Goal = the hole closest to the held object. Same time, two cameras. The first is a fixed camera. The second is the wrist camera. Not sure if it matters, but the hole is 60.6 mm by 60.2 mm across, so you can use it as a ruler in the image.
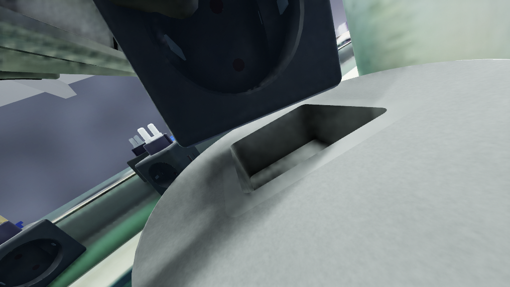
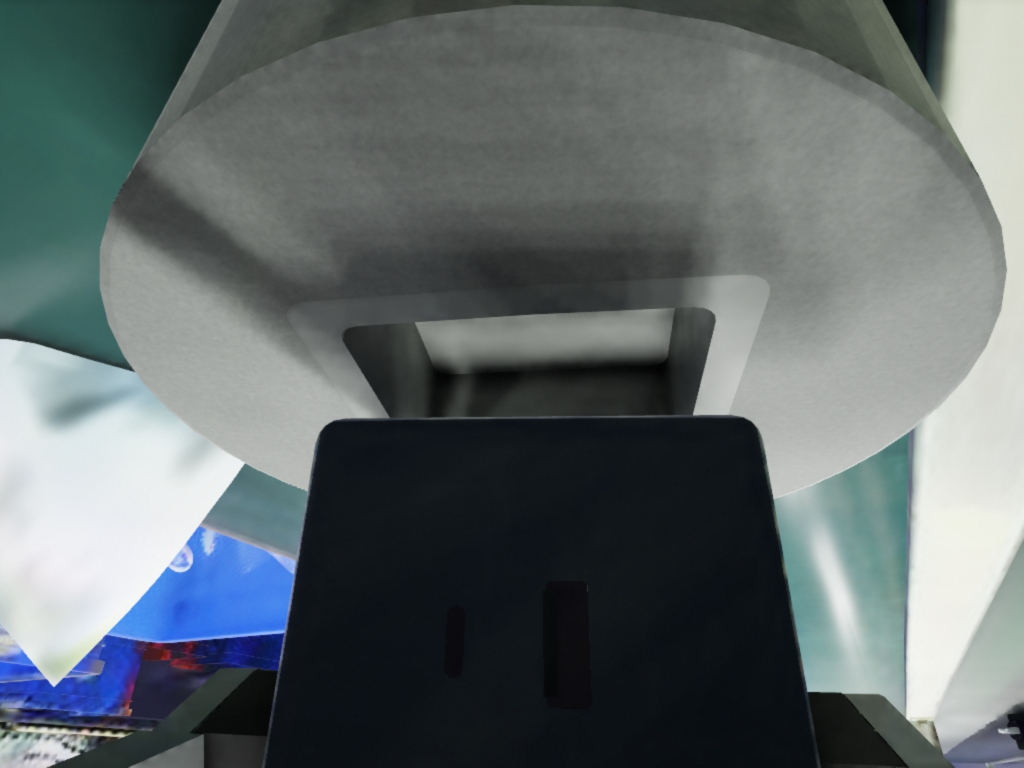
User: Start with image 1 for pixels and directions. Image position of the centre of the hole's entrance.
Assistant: [284, 133]
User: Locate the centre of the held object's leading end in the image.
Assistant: [253, 111]
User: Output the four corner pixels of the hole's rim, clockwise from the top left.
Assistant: [229, 145], [303, 103], [392, 108], [242, 197]
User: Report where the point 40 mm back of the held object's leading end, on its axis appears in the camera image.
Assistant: [217, 17]
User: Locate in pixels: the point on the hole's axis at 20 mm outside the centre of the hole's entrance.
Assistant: [268, 97]
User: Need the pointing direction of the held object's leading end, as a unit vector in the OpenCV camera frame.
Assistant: [0.35, 0.87, 0.33]
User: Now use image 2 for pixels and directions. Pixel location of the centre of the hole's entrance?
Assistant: [537, 411]
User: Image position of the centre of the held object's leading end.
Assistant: [538, 473]
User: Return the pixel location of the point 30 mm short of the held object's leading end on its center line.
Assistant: [539, 670]
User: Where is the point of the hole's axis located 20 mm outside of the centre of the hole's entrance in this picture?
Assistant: [536, 508]
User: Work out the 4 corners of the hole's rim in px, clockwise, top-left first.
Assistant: [333, 326], [720, 304], [679, 470], [425, 476]
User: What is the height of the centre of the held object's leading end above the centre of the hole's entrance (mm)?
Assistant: 17.4 mm
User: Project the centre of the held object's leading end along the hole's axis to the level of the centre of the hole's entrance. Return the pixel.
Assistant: [539, 385]
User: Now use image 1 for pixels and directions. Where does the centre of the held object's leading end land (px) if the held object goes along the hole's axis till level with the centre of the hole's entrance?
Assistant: [267, 141]
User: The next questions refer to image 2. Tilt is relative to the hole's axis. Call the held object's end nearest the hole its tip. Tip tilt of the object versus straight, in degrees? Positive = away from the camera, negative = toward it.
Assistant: -6°
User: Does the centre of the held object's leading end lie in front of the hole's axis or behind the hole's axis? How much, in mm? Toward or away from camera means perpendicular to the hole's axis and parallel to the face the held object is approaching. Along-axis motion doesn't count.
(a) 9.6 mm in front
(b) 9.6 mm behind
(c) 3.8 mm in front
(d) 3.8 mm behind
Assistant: a
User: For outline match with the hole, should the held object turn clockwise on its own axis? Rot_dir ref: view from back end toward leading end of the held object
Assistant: No
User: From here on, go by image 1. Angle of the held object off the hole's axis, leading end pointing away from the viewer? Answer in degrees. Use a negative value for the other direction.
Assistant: -1
